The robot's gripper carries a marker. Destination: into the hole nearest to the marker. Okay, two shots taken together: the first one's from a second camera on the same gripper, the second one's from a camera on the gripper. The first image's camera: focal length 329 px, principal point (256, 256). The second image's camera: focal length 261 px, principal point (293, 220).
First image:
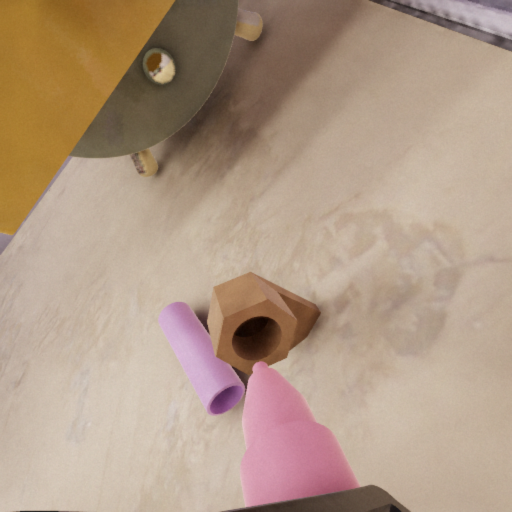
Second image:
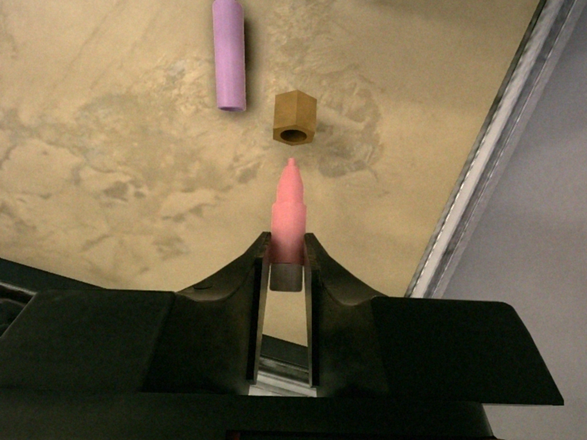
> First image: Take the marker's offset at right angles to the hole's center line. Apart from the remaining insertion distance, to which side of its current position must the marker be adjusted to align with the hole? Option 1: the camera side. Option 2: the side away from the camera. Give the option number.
2
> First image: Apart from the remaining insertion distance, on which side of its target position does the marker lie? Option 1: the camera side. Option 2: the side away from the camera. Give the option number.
1
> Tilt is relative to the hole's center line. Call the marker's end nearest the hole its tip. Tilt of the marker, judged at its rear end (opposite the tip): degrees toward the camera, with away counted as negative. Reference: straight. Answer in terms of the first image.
5°
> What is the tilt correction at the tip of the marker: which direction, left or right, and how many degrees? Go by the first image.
Left, 3°
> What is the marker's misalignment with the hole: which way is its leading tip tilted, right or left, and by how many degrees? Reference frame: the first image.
Right, 3 degrees
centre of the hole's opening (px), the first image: (257, 338)
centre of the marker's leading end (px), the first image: (259, 366)
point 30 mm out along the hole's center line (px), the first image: (288, 407)
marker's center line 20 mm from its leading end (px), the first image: (277, 420)
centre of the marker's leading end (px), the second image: (292, 158)
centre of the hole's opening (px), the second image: (293, 136)
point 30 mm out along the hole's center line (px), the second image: (290, 181)
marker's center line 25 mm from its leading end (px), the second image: (290, 196)
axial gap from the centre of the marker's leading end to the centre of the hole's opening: 16.7 mm
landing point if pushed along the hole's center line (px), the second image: (293, 132)
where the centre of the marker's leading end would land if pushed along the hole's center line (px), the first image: (246, 333)
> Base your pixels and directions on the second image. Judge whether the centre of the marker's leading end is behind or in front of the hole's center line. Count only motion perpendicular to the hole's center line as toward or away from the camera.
in front
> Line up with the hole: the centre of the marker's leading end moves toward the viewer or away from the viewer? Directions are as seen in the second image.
away
